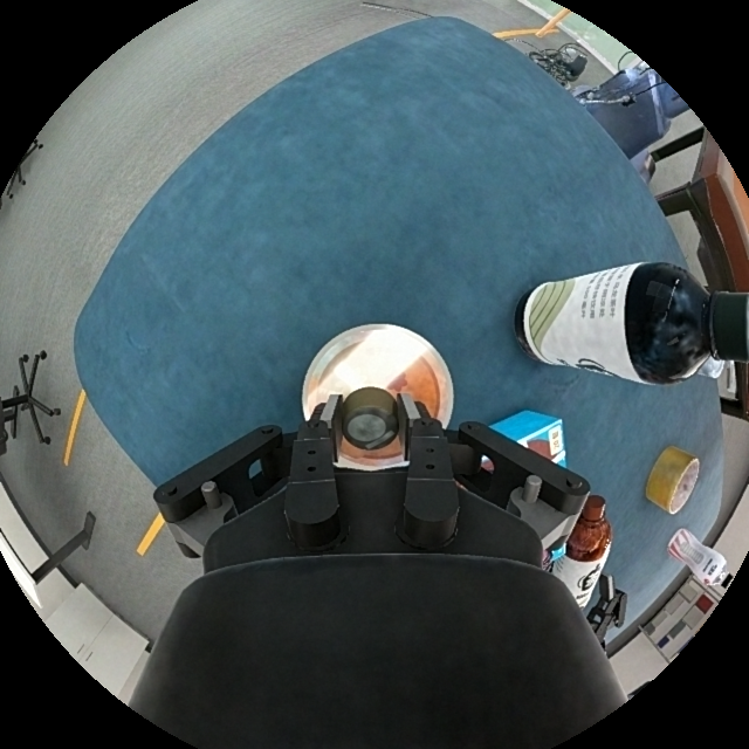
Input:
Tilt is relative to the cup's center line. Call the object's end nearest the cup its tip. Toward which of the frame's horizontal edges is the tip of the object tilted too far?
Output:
Toward the top edge
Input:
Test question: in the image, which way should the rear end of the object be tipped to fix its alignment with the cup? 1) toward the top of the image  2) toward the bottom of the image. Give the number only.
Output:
1
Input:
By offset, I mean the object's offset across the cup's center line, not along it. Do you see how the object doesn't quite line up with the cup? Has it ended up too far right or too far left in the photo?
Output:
It's ended up too far left.
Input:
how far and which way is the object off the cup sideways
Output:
5 mm left
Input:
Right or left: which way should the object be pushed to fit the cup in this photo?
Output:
It should be pushed to the right.
